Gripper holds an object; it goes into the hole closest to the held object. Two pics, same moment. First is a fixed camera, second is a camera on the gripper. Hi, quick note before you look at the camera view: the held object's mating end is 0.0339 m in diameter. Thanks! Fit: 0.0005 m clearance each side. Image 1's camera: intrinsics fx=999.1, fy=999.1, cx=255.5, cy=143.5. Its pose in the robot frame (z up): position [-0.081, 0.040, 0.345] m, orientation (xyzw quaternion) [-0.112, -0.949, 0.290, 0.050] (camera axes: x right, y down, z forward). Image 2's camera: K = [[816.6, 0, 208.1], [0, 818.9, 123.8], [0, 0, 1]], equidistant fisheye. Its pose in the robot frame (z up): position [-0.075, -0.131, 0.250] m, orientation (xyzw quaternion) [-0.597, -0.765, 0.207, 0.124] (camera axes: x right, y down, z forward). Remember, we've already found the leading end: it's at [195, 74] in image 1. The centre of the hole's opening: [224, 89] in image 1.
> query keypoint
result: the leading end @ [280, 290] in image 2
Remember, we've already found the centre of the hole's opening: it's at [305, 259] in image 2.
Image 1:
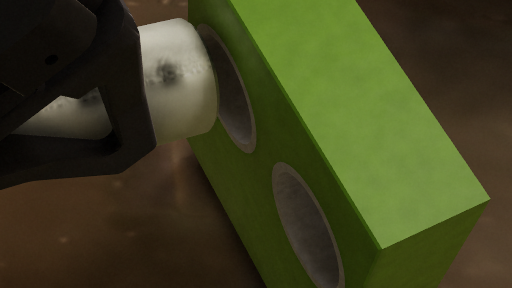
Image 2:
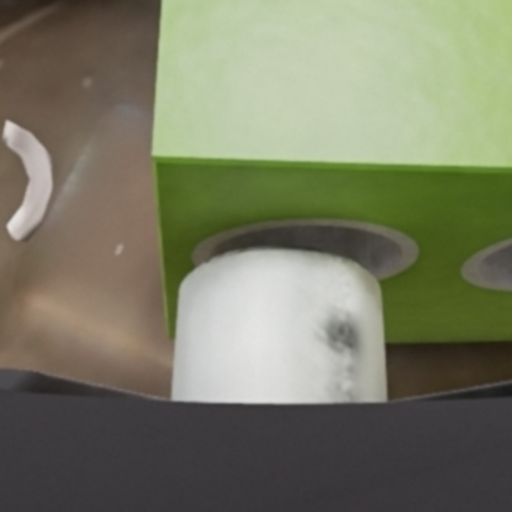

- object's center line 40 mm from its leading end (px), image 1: [63, 107]
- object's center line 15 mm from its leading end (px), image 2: [279, 373]
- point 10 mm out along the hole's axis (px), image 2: [306, 313]
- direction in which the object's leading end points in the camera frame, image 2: [0.05, -0.79, 0.61]
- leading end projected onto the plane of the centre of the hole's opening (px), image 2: [279, 249]
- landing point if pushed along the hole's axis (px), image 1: [217, 66]
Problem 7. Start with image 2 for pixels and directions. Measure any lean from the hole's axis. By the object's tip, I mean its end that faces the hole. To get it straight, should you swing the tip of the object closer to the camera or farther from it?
closer
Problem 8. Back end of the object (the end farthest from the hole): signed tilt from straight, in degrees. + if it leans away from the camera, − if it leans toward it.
-10°
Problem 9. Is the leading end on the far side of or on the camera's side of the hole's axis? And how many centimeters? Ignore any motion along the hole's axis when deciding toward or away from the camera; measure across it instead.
camera's side, 0.57 cm
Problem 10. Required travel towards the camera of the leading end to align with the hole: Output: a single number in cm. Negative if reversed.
-0.57
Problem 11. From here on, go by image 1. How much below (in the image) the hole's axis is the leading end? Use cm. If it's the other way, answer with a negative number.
-0.70
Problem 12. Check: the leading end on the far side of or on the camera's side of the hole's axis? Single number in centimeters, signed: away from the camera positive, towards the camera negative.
-0.18
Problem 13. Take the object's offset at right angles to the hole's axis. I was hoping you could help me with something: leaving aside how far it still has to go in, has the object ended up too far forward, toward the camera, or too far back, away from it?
forward
